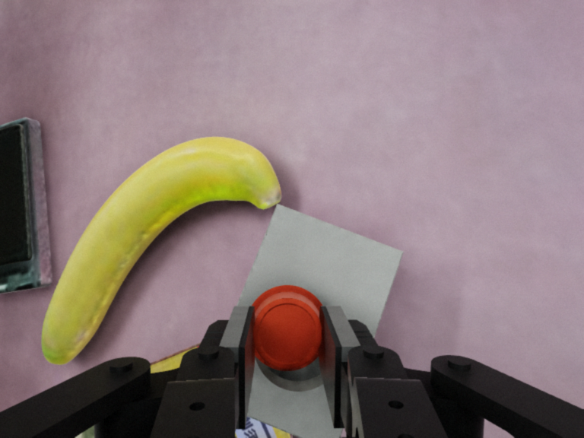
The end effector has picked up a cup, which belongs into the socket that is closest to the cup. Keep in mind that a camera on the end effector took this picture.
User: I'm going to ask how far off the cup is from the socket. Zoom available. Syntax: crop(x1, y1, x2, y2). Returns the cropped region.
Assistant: crop(160, 208, 390, 438)
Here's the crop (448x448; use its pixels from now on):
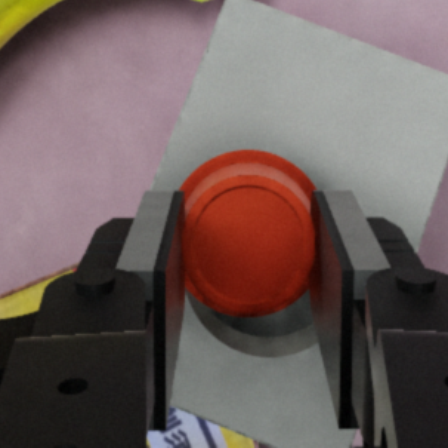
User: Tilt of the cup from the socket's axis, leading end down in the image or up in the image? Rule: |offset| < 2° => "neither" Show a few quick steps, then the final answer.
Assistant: Leading end at [247, 231]
20 mm back along its center line: [248, 239]
If it were straight, that would be at [247, 242]
The difference has a component of 3.3 px up in the image
At about 6.13 px/mm, that's 3.3 / 6.13 = 0.5 mm
Its tail end leans asin(0.5 / 20) = 1° that way, so its leading end points down in the image
Final answer: neither
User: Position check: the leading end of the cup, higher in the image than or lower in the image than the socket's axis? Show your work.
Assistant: Leading end at [247, 231], socket at [270, 264]
Gap along the axis ≈ 3.4 mm
Pushed straight in, it lands at [247, 229]
Its miss has a component of 34.7 px up in the image
Scale that way ≈ 5.26 px/mm
Offset = 34.7 / 5.26 = 6.6 mm
Final answer: Higher
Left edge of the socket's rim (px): [182, 264]
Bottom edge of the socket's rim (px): [270, 357]
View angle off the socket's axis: 8°
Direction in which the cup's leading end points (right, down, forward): [-0.02, 0.19, 0.98]
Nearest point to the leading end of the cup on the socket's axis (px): [270, 266]
